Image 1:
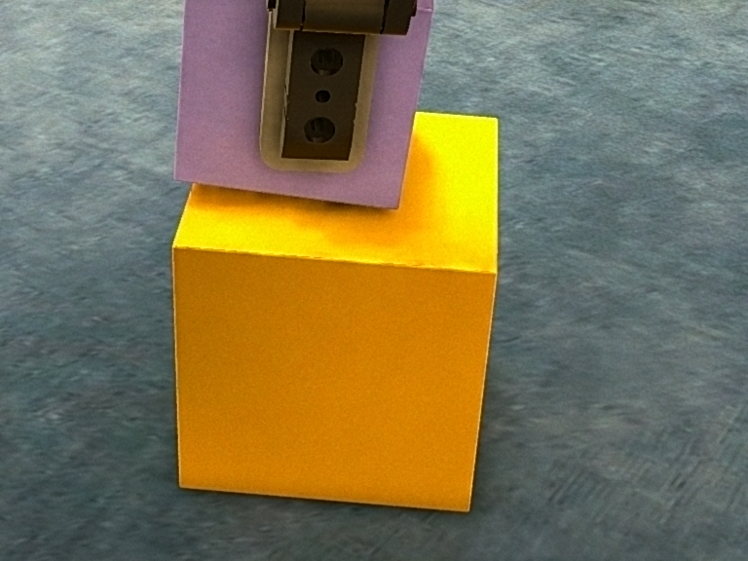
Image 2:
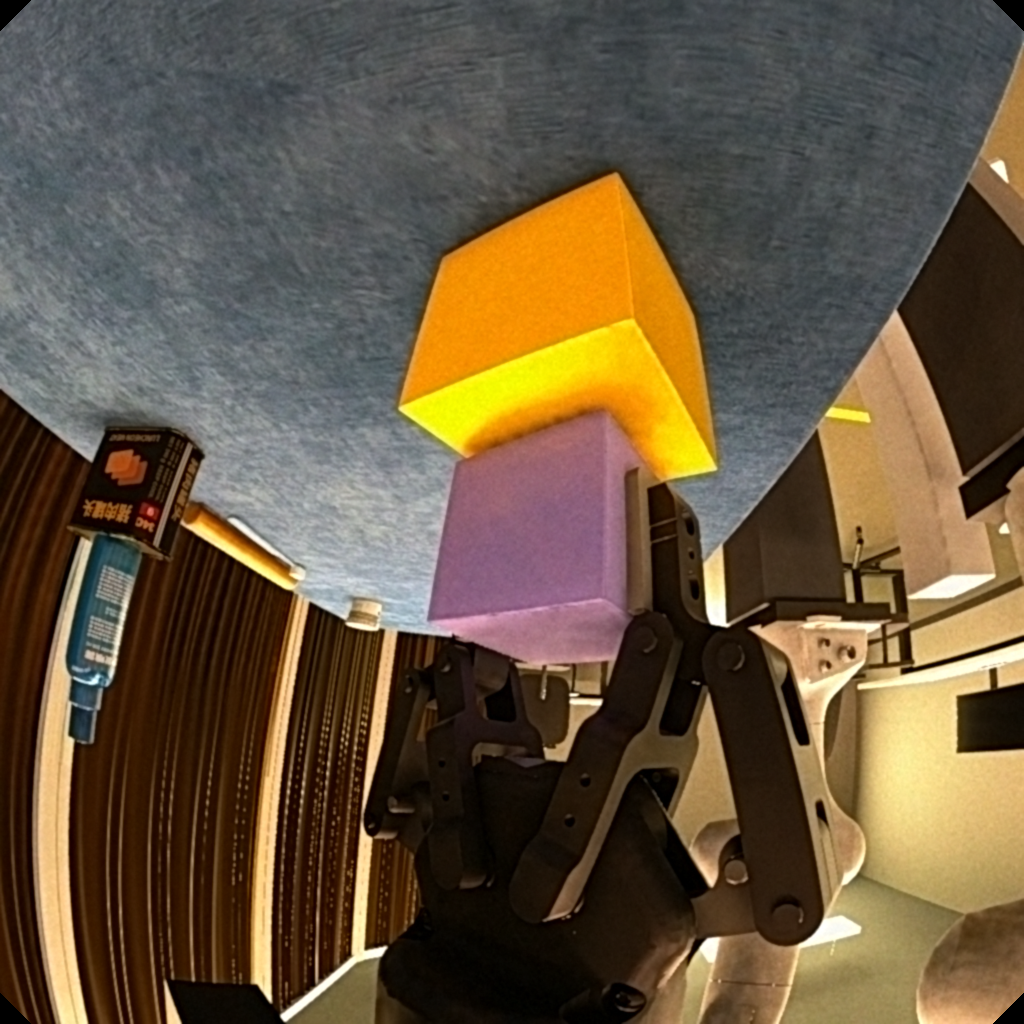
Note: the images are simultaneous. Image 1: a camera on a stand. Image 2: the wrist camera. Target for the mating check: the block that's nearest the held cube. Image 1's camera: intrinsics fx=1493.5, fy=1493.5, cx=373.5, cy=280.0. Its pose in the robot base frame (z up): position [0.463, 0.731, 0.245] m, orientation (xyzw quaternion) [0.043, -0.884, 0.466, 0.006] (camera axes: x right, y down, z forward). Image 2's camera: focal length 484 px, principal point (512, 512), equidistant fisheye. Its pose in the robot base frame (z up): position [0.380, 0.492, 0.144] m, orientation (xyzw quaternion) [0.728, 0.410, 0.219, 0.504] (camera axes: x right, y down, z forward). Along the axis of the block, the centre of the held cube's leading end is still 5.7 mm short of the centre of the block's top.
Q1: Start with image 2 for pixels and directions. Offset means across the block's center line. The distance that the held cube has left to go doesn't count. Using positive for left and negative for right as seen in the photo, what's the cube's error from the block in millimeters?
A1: -1 mm
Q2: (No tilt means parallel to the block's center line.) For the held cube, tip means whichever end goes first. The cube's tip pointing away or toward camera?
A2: away
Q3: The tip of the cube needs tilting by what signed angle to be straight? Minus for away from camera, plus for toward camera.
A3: +6°
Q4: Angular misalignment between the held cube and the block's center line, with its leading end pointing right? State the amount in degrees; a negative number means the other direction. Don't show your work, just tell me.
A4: 0
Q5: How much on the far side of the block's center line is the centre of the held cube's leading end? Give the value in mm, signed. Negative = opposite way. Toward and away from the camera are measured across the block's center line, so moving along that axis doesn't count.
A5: 15
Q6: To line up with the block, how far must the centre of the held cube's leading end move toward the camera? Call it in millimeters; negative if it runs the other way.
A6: 15
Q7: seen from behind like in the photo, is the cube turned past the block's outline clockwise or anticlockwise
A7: anticlockwise
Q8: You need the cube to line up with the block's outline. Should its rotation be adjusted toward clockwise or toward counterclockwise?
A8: It should be adjusted toward clockwise.
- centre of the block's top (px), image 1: (347, 176)
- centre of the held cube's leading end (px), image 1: (295, 136)
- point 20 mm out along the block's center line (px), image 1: (351, 99)
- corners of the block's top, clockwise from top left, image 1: (221, 95), (498, 117), (498, 272), (170, 246)
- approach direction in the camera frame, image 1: [-0.05, 0.82, 0.57]
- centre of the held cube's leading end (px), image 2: (569, 480)
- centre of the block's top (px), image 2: (569, 438)
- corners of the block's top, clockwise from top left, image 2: (396, 409), (635, 318), (718, 470), (532, 506)
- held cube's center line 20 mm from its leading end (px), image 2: (566, 539)
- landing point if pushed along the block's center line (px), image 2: (570, 464)
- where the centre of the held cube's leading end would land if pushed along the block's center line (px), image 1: (294, 157)
